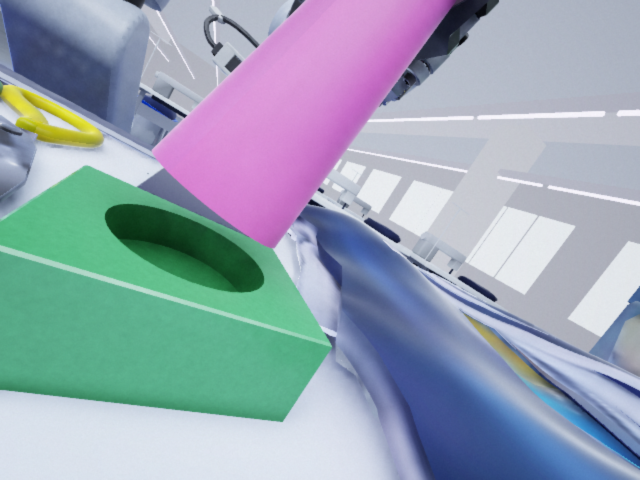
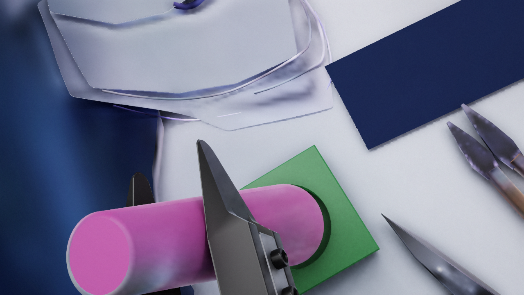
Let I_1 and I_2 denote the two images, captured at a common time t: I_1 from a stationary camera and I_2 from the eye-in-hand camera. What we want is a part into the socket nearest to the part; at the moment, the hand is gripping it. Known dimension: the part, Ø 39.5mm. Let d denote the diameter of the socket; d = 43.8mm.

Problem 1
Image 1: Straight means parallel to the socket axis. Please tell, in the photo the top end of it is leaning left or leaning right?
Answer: right

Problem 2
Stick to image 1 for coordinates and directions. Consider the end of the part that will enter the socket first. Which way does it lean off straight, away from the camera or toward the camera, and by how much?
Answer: Toward the camera, 4°
